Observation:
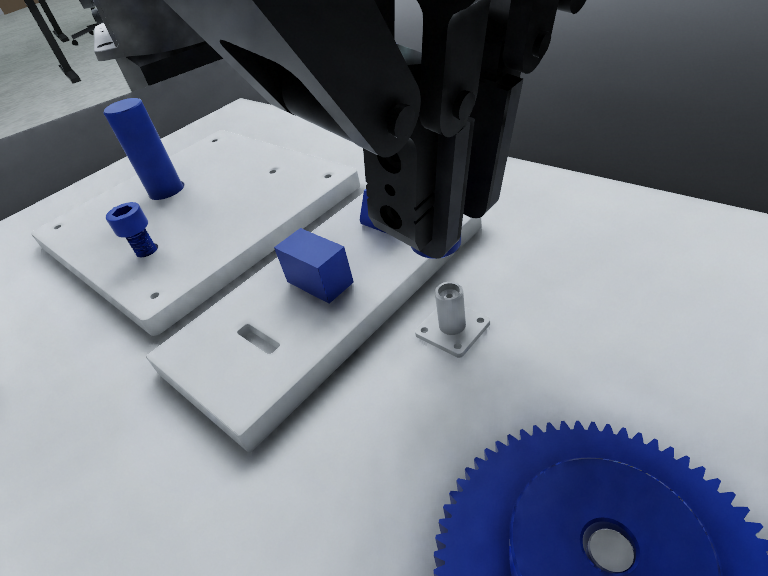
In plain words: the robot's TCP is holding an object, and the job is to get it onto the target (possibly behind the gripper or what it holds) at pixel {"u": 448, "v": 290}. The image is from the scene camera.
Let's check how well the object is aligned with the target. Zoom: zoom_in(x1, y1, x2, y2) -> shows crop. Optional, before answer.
zoom_in(370, 230, 480, 340)
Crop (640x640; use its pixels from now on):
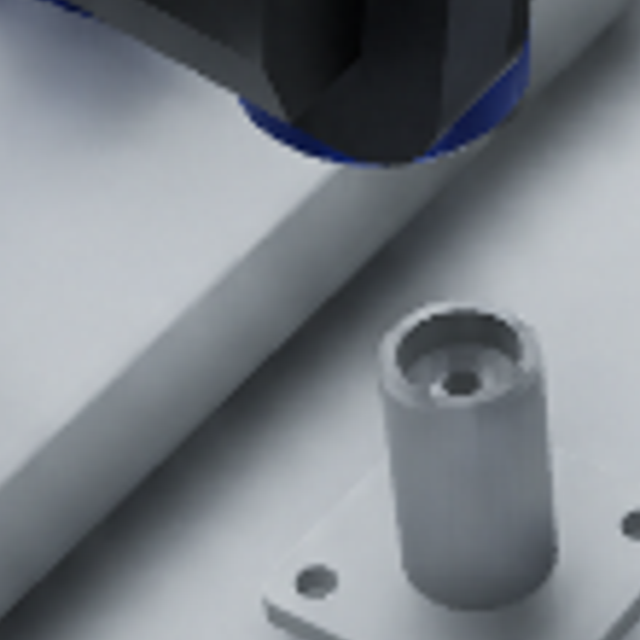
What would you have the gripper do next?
Swing the object's upper end 3° left and 4° to the far side, pivoting on its leading end. Move the object 2.3 mm right and 6.4 mm to the near side. Then slide it straight on.
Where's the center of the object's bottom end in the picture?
[380, 70]
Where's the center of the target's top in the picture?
[458, 352]
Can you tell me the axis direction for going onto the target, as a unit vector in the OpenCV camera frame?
[0.16, 0.73, 0.66]
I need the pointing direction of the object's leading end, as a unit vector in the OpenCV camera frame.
[0.11, 0.68, 0.72]
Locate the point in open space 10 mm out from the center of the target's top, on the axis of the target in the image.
[442, 199]
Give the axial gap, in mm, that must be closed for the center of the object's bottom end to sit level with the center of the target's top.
13.2 mm
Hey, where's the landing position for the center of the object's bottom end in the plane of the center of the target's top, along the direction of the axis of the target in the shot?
[404, 272]
